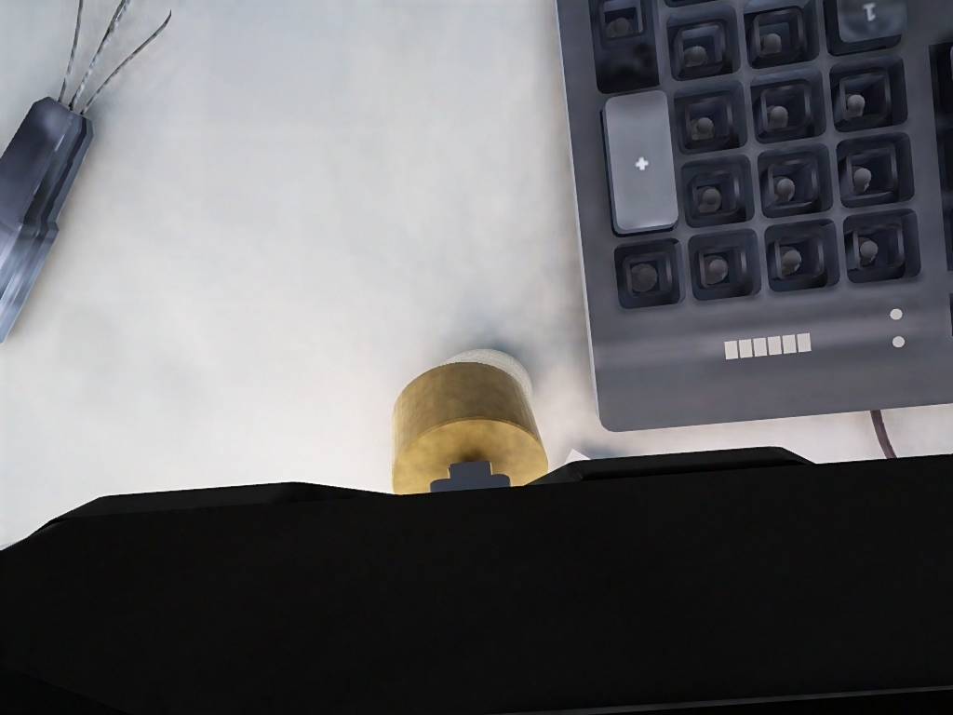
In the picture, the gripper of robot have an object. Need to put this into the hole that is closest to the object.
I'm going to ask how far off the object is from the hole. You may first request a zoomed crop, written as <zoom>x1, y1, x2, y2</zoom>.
<zoom>400, 400, 500, 500</zoom>
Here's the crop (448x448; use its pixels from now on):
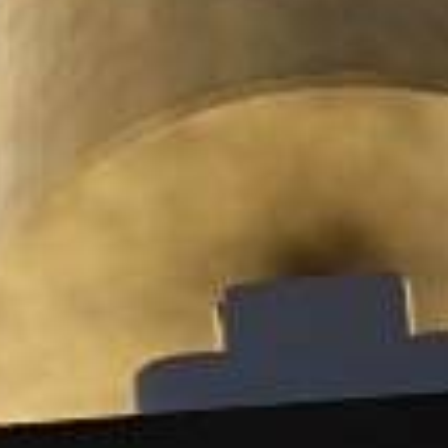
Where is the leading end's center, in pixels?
(320, 331)
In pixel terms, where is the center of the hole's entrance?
(319, 357)
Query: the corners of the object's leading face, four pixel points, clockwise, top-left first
(220, 285), (404, 269), (414, 375), (240, 390)
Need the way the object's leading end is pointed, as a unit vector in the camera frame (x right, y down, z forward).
[-0.05, -0.68, 0.73]
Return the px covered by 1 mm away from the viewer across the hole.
14.4
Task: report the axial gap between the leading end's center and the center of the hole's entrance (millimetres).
2 mm
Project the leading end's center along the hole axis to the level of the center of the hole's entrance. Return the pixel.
(316, 306)
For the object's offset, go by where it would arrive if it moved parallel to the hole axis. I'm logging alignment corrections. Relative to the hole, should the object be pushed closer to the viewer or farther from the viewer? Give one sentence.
It should be pushed farther from the viewer.
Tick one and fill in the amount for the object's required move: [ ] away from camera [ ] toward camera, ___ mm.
Away from camera, 3 mm
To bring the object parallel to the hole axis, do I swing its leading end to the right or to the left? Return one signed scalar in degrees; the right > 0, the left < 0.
-5
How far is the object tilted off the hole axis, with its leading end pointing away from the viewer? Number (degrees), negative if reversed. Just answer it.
-9
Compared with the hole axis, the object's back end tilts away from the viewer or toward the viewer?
away
